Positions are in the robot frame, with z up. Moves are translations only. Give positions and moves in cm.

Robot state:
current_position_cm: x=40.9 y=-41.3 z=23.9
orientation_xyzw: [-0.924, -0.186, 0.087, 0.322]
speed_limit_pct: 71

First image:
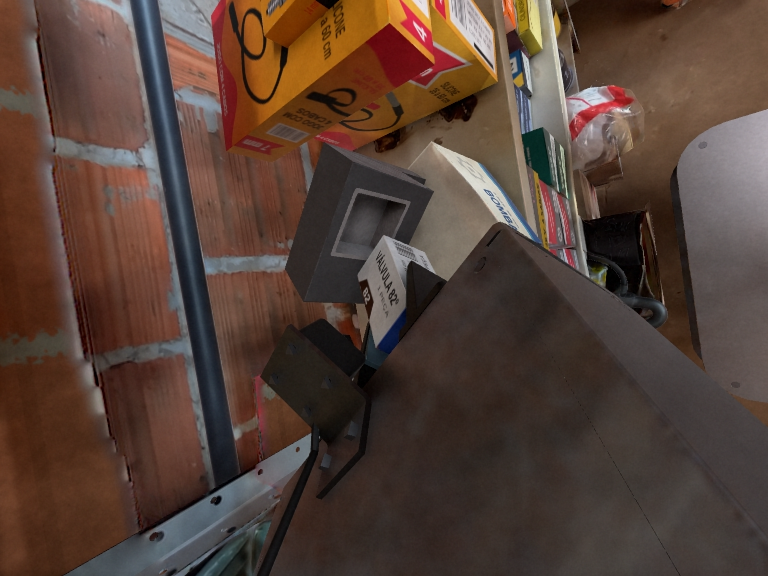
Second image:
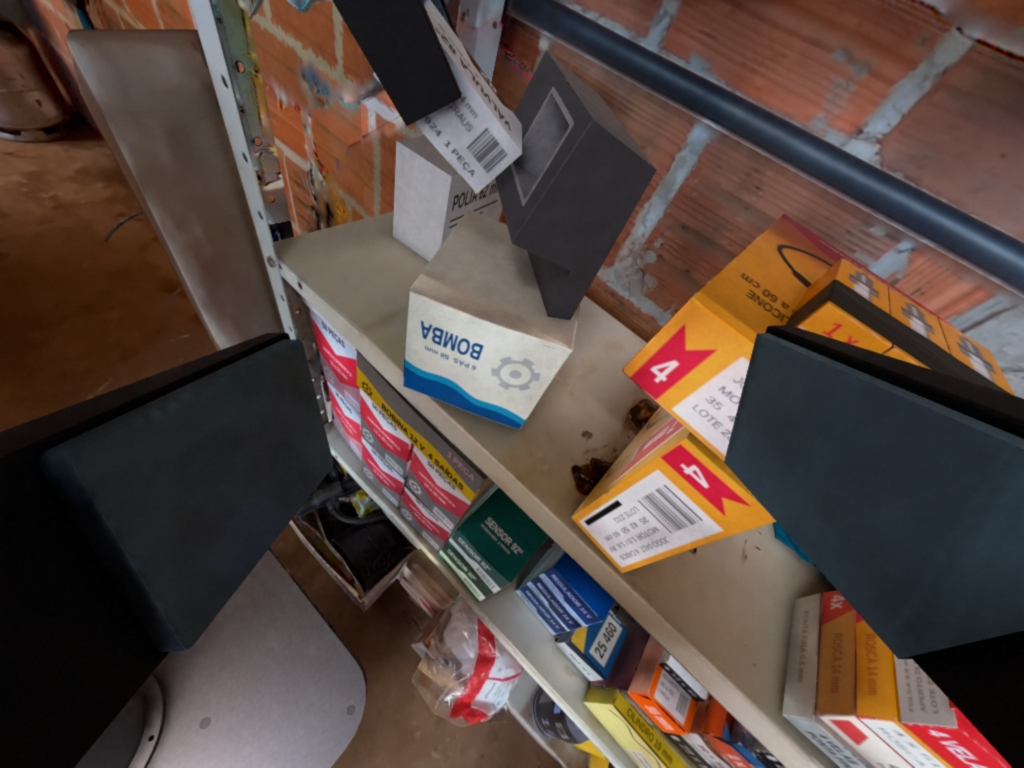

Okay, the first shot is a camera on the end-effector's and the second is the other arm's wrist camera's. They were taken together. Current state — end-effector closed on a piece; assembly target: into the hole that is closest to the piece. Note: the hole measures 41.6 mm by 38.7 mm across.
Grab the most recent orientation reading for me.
[-0.924, -0.186, 0.087, 0.322]
